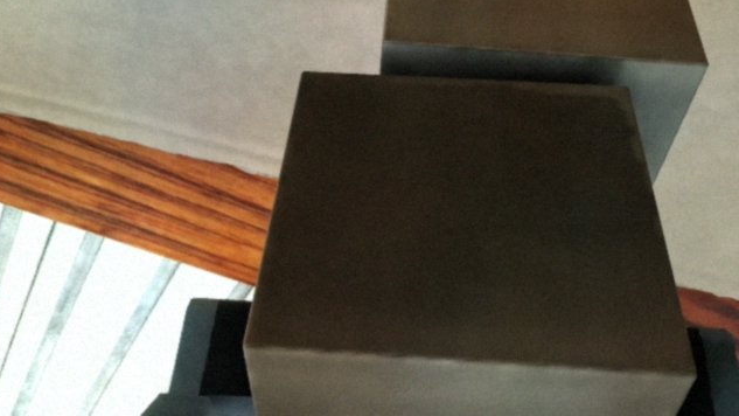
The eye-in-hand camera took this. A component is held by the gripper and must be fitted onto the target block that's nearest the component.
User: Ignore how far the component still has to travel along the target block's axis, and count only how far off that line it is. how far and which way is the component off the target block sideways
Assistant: 13.2 mm left

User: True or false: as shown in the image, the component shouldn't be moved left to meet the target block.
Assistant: True

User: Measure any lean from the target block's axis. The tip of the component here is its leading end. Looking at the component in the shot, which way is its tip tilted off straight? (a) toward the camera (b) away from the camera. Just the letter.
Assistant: b

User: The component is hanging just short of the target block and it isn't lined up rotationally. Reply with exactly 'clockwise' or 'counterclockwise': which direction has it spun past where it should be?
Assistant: counterclockwise

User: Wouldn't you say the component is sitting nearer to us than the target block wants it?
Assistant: No
